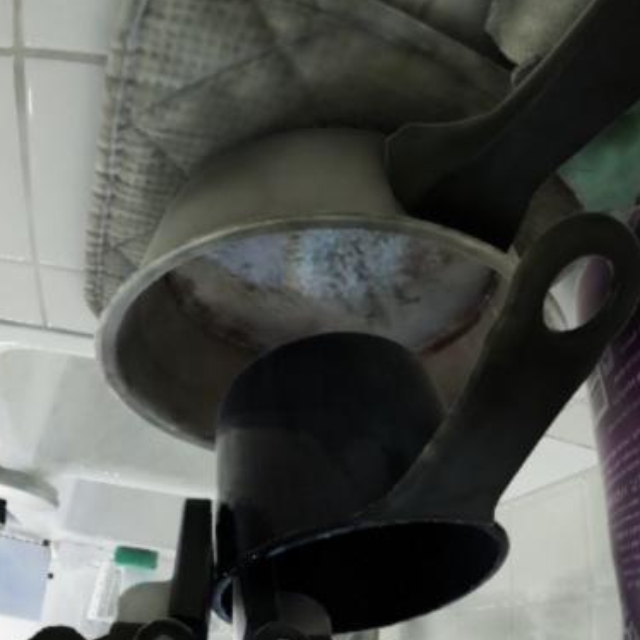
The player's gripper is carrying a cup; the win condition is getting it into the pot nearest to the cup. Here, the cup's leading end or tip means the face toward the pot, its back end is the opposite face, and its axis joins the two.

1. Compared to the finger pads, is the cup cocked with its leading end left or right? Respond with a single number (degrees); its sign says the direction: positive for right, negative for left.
-4.3

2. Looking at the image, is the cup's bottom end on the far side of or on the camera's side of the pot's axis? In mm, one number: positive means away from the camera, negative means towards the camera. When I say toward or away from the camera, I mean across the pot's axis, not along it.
-10.0

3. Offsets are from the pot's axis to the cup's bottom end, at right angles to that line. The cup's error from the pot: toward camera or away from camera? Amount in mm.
Toward camera, 10.0 mm.

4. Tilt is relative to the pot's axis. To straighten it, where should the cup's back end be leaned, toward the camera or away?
It should be leaned away from the camera.

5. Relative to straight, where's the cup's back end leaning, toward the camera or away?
It's leaning toward the camera.

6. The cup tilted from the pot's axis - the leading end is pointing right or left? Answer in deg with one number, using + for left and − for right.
10.7

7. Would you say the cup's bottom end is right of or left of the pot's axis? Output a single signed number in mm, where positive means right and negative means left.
-2.6

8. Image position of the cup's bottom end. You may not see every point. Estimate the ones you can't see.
x=326, y=411

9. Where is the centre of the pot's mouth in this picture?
x=334, y=391

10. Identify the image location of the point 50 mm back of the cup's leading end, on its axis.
x=356, y=554

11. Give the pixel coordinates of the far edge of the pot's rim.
x=332, y=464

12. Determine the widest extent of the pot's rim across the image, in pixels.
445 px

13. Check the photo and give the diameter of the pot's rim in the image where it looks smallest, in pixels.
235 px

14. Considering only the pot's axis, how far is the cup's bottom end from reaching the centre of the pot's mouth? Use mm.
12.7 mm

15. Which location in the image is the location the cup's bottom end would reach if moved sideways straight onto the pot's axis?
x=334, y=424

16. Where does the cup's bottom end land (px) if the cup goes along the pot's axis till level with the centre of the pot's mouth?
x=327, y=376
